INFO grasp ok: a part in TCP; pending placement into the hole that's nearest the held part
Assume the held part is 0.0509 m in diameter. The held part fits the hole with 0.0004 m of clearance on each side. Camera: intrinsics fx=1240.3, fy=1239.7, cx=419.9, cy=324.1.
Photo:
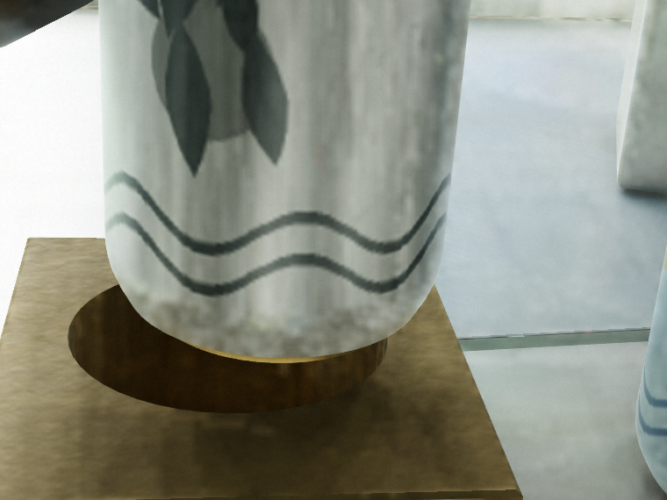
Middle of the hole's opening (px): (231, 331)
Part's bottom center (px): (274, 304)
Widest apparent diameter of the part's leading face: 263 px
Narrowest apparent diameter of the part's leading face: 119 px
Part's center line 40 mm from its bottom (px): (284, 54)
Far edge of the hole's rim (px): (235, 266)
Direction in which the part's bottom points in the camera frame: [-0.09, 0.88, 0.46]
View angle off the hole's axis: 62°
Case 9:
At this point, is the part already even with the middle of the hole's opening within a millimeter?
No
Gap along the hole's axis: 0.86 cm
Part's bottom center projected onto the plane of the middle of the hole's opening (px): (272, 352)
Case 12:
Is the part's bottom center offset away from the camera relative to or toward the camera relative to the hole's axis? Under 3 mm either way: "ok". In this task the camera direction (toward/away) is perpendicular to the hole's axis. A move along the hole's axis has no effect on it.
Toward
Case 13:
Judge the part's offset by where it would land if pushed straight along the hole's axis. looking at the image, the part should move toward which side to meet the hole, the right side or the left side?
the left side
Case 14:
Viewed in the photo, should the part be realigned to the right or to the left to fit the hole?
Left
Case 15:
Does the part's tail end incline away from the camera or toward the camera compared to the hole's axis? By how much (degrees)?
Toward, 1°
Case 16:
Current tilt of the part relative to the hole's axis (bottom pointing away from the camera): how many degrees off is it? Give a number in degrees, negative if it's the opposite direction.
1
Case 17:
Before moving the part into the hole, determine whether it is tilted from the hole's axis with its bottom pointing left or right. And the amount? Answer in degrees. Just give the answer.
0°
